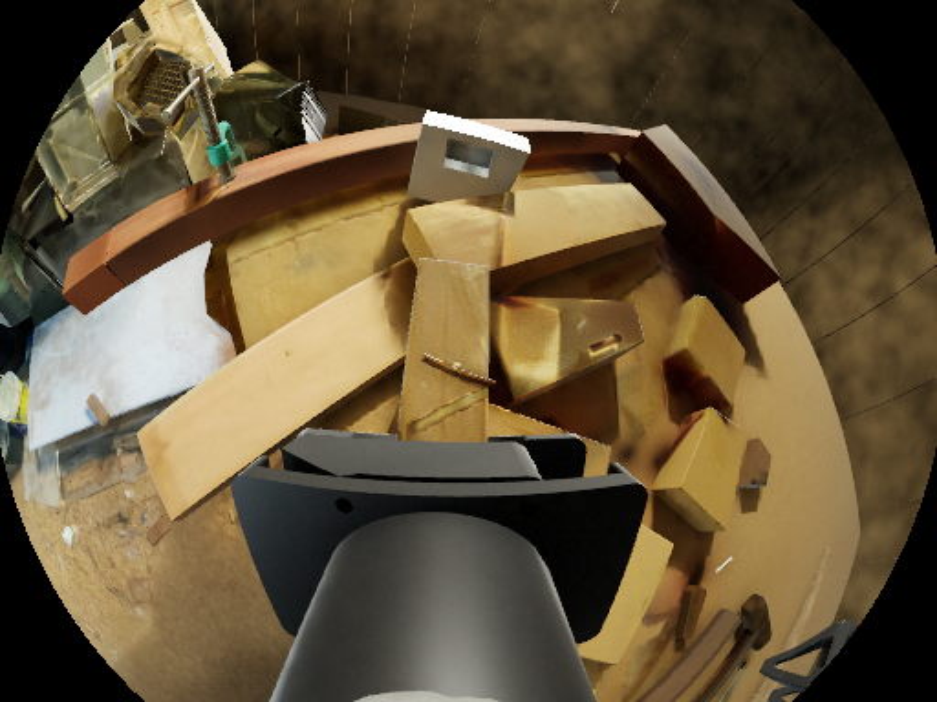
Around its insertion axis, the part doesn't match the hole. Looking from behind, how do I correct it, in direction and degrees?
Clockwise by 8°
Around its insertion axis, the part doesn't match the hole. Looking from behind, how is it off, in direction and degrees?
Counter-clockwise by 8°
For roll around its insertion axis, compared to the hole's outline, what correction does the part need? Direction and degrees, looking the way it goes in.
Clockwise 8°
